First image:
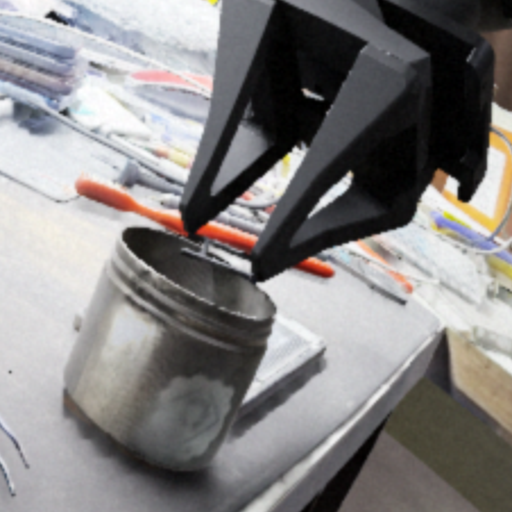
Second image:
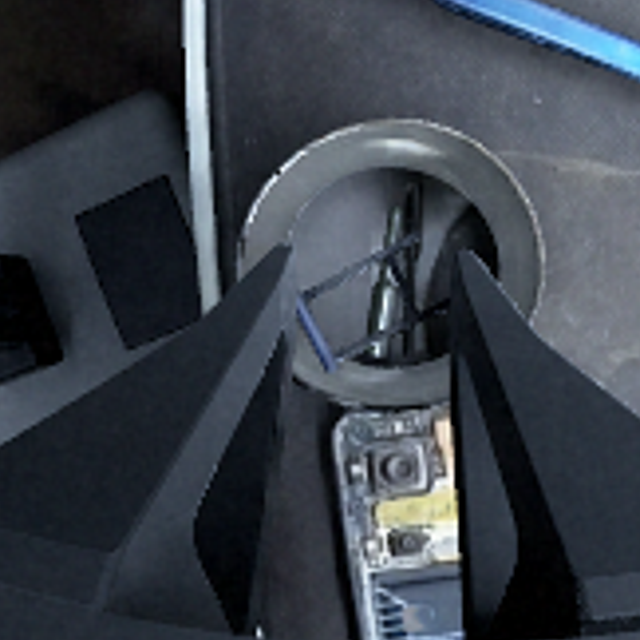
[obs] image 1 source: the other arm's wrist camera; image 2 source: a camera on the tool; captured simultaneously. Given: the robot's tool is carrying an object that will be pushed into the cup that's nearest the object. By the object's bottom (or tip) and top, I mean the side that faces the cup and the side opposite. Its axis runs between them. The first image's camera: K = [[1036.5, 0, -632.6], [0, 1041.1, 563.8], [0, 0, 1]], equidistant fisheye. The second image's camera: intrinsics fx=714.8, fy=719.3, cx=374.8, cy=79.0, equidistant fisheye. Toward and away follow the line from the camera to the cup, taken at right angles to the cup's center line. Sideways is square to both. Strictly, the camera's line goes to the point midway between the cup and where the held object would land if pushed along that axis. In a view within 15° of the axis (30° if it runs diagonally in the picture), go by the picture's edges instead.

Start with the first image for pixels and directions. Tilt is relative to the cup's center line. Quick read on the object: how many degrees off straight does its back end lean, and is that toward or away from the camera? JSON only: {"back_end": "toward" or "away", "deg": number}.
{"back_end": "toward", "deg": 12}
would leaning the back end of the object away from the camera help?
yes
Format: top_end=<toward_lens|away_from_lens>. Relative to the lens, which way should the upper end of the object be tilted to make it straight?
top_end=away_from_lens
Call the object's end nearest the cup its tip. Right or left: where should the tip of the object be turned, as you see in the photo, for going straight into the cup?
left
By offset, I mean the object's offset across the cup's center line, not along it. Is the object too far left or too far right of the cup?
right
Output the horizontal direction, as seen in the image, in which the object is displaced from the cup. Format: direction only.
right
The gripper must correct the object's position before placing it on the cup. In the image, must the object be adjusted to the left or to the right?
To the left
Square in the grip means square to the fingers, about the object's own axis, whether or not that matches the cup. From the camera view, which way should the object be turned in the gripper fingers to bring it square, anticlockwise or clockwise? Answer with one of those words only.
clockwise
